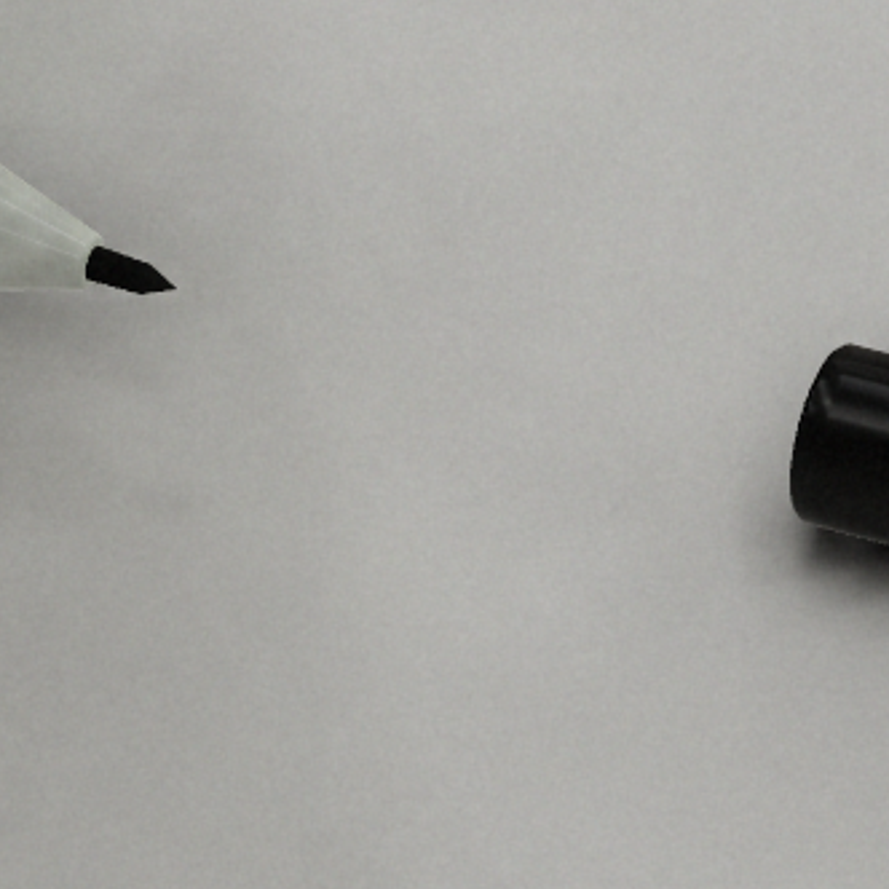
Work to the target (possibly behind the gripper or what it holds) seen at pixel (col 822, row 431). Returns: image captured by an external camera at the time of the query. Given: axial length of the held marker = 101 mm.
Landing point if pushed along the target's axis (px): (762, 436)
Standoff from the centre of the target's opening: 33.8 mm
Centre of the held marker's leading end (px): (178, 289)
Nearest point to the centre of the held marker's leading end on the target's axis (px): (253, 288)

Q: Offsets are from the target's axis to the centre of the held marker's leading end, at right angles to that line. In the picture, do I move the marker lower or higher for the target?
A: Move it higher in the picture.

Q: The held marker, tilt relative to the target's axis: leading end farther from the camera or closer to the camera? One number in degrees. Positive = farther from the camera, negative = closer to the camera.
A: 3.5

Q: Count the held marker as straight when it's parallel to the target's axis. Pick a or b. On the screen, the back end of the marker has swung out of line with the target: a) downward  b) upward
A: b

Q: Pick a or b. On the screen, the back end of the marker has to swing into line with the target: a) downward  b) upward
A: a

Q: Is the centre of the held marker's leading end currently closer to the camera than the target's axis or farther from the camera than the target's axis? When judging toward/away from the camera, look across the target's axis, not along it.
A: Closer
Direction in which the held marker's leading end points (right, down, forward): [0.95, 0.29, -0.15]
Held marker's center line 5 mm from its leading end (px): (93, 262)
